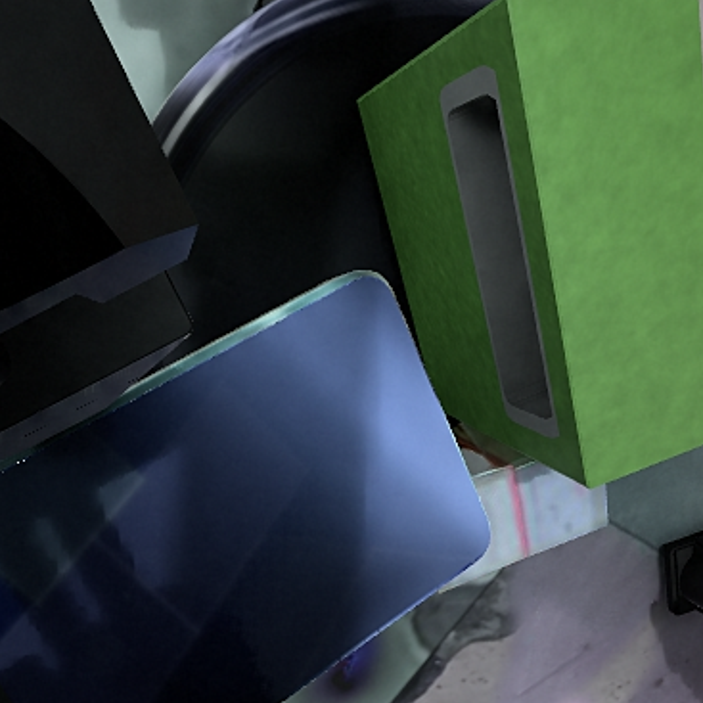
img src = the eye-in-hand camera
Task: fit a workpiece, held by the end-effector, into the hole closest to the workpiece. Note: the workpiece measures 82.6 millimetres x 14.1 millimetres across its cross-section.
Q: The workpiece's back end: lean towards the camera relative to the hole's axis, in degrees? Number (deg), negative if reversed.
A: 13
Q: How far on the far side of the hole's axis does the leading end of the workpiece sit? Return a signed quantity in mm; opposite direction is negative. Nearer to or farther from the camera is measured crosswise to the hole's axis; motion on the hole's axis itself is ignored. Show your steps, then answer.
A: Leading end at (428, 407), hole at (501, 271)
Gap along the axis ≈ 35.1 mm
Pushed straight in, it lands at (555, 356)
Its miss has a component of 12.6 px nearer to the camera
Scale that way ≈ 2.49 px/mm
Offset = 12.6 / 2.49 = 5.1 mm
Answer: -5.1
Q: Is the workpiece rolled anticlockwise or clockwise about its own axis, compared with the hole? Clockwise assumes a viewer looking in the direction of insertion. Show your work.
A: Across its leading end, its midline runs from (372, 276) to (478, 527)
Matched to the hole, that would run from (386, 273) to (463, 520)
So it's rolled about 8° anticlockwise
Answer: Anticlockwise
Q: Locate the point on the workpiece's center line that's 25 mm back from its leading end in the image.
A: (352, 455)
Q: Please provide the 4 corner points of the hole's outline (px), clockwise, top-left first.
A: (445, 112), (494, 89), (553, 422), (506, 403)
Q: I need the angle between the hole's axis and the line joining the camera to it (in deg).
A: 58
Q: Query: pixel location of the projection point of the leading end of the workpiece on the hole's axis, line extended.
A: (380, 321)
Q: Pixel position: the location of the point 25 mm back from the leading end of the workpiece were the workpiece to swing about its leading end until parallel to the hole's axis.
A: (338, 443)
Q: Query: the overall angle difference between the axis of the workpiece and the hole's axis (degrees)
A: 15
